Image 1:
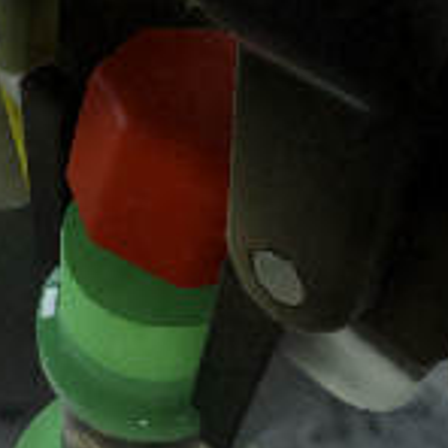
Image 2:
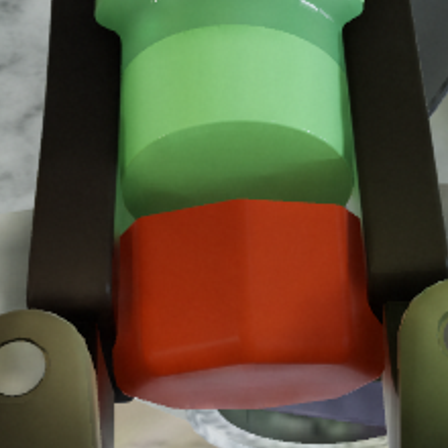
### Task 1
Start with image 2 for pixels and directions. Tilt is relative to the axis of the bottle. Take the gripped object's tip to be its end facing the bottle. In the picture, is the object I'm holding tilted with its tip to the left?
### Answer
Yes
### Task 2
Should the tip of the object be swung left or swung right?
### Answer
It should be swung right.
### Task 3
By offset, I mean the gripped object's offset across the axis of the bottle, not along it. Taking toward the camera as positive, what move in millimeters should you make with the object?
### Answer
2.4 mm
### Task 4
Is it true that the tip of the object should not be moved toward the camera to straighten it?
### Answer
Yes
